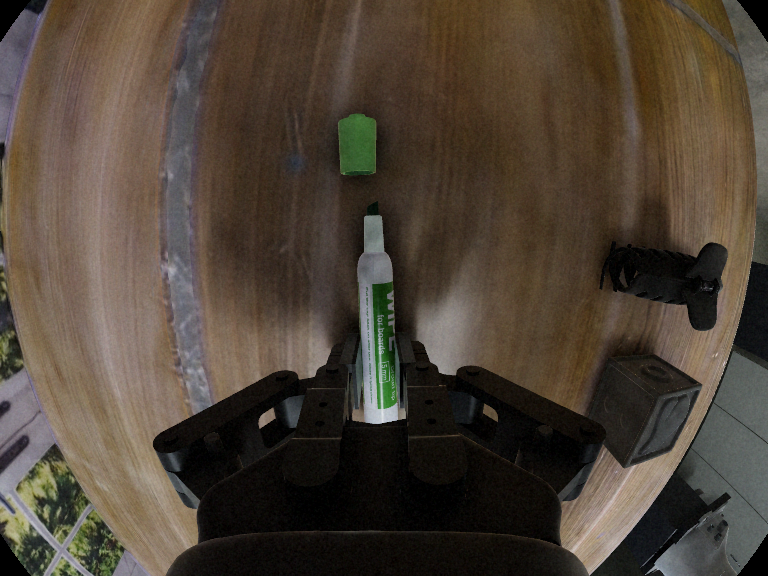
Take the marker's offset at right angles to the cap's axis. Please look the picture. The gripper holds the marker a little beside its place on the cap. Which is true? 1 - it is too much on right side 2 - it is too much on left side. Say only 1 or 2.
1

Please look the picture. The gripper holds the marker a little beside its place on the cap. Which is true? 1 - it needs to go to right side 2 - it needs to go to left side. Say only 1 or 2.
2

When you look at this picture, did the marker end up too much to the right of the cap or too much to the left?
right
